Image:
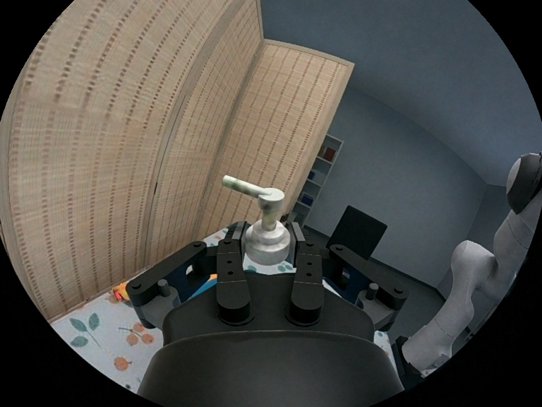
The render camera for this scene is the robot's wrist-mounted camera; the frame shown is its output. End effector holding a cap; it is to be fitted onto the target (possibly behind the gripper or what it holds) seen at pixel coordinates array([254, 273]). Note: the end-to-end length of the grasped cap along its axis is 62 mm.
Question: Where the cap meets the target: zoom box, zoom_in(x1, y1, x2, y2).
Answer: zoom_in(200, 200, 310, 310)
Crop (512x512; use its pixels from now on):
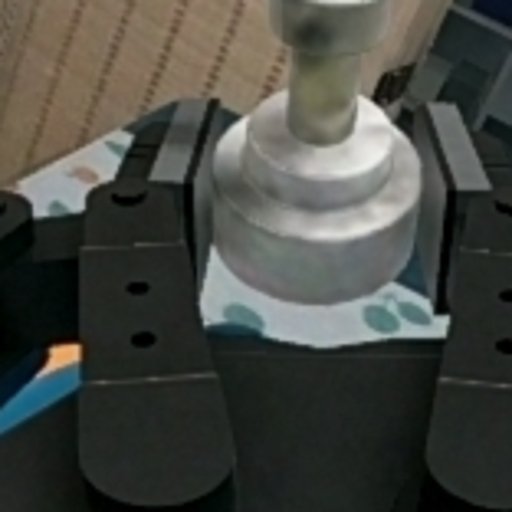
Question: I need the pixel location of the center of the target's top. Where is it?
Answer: (253, 342)
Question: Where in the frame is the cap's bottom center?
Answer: (312, 231)
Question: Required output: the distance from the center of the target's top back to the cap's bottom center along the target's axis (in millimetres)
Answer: 29.0
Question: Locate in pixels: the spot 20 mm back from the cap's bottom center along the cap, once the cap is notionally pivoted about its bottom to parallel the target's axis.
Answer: (358, 137)
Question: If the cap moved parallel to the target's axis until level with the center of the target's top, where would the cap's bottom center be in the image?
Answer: (253, 350)
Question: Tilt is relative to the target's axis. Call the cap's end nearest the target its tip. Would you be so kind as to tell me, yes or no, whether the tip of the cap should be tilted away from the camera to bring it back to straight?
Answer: No
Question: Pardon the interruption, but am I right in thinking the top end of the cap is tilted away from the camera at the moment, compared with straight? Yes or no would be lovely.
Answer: No
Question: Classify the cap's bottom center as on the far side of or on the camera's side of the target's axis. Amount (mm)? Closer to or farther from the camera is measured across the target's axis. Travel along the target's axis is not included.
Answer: 2.4 mm to the camera's side
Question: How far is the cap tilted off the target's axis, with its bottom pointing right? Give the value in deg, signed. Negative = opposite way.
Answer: 15
